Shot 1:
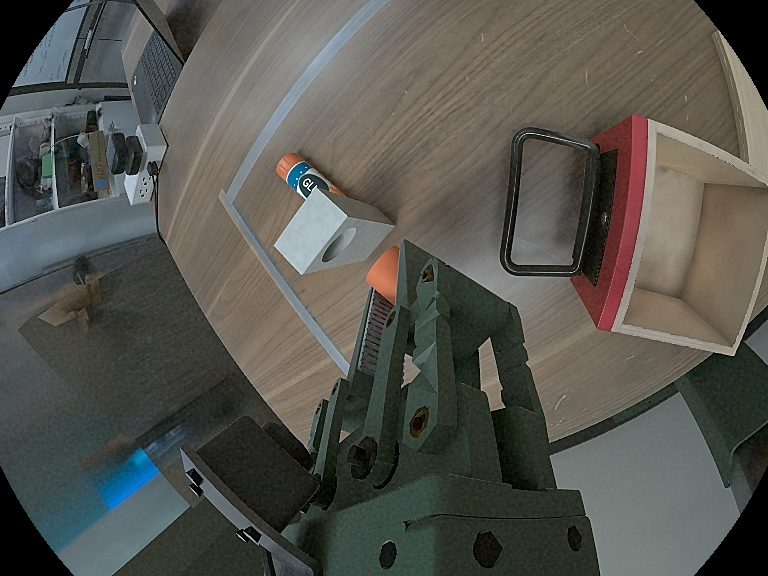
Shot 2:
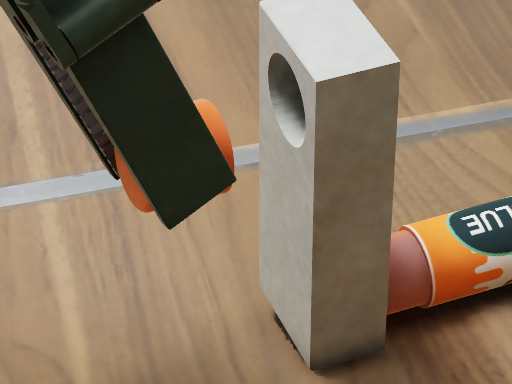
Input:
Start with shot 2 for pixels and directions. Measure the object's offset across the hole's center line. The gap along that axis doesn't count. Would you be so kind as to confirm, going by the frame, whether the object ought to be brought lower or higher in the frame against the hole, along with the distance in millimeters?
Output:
Higher, 7.7 mm
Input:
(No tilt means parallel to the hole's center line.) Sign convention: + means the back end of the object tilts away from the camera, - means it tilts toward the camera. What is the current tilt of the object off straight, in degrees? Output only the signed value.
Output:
-5.4
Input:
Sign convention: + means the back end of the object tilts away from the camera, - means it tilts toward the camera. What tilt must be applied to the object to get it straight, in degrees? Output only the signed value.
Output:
+5.4
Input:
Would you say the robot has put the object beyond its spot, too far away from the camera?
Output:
No
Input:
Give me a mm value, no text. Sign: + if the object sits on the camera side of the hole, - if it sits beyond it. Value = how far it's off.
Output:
5.6
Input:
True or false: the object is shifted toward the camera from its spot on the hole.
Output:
True
